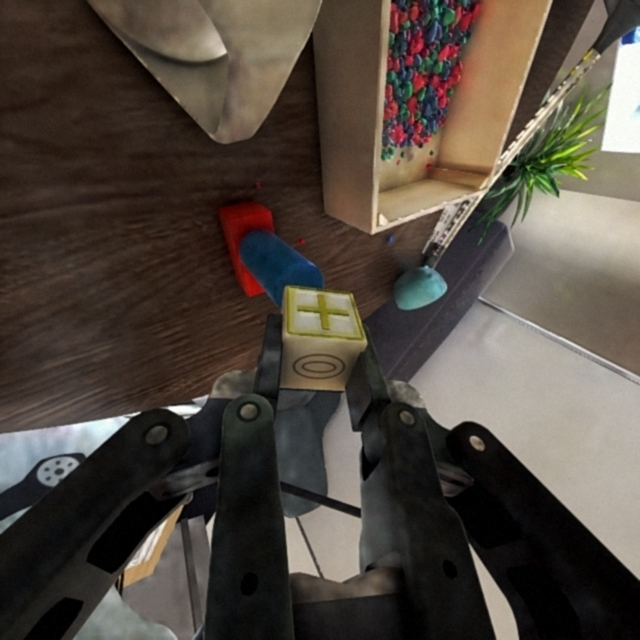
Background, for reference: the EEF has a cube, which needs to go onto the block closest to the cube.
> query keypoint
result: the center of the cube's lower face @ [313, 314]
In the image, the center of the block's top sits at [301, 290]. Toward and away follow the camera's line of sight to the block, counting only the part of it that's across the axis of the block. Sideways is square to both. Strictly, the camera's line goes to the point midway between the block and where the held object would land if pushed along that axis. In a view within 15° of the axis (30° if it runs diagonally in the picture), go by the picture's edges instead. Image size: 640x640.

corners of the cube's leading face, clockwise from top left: [284, 281], [353, 291], [335, 341], [277, 335]
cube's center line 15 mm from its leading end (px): [314, 337]
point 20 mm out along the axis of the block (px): [321, 309]
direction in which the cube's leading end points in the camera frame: [-0.07, -0.65, 0.76]
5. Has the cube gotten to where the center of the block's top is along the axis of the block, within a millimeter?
no
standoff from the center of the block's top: 21.5 mm
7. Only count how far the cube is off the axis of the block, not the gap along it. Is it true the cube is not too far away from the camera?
Yes
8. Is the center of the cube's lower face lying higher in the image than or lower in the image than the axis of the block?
lower
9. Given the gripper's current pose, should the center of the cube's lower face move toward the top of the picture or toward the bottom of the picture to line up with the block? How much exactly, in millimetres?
4.3 mm up
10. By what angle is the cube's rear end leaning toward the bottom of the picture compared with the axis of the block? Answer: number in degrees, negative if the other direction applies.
24
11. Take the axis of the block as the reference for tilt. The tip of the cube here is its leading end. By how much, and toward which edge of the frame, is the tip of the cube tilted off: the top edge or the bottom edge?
24° toward the top edge
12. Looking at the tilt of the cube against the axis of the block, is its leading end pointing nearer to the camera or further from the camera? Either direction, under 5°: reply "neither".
further
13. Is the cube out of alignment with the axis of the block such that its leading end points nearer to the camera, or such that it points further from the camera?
further
